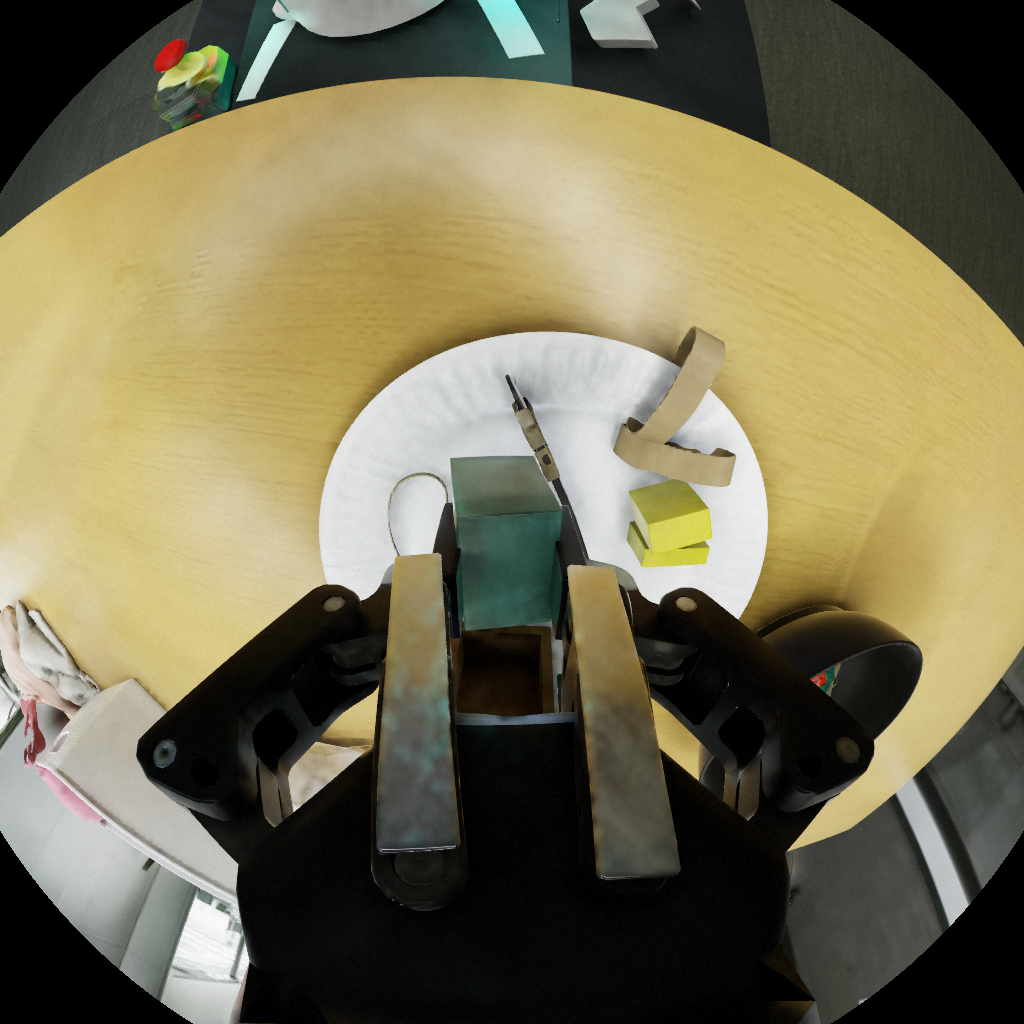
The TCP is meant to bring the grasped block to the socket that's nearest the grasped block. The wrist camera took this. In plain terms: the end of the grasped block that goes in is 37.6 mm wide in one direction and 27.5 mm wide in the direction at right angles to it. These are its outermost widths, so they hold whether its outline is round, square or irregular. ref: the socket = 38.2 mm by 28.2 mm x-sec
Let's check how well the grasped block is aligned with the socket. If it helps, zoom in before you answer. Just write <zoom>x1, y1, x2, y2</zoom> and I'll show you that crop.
<zoom>230, 300, 670, 740</zoom>
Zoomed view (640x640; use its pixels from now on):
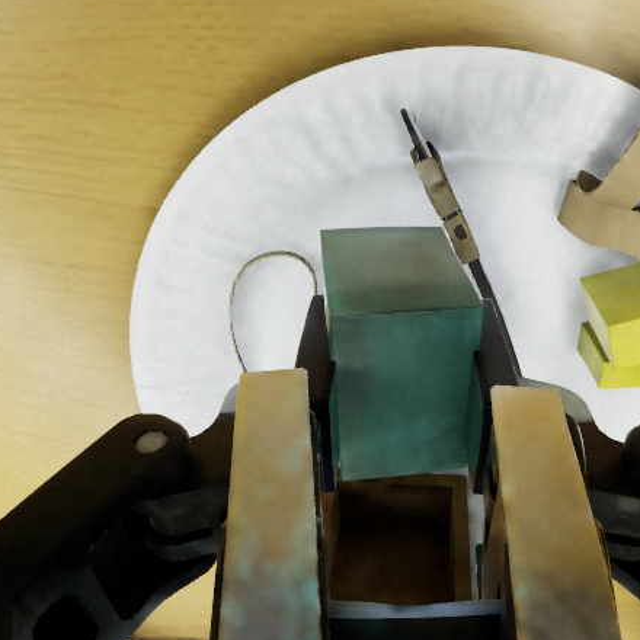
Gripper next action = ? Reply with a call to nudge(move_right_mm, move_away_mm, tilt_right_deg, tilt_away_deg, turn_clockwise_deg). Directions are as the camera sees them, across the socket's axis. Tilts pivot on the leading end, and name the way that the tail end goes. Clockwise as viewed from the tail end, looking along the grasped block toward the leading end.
nudge(-0.8, -22.4, 0, 3, 12)
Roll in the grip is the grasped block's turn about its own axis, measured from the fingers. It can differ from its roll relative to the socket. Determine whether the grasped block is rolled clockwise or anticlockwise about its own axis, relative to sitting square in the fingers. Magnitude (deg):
8° anticlockwise
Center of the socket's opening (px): [389, 542]
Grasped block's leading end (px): [392, 421]
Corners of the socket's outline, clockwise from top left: [336, 480], [453, 486], [455, 614], [311, 606]
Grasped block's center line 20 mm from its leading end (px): [392, 349]
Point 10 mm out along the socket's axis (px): [389, 510]
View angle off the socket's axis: 42°
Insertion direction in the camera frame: [-0.02, 0.90, 0.44]
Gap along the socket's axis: 16 mm
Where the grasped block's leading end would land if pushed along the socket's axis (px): [392, 474]
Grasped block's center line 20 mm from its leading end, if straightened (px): [392, 346]
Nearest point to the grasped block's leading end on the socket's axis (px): [388, 488]
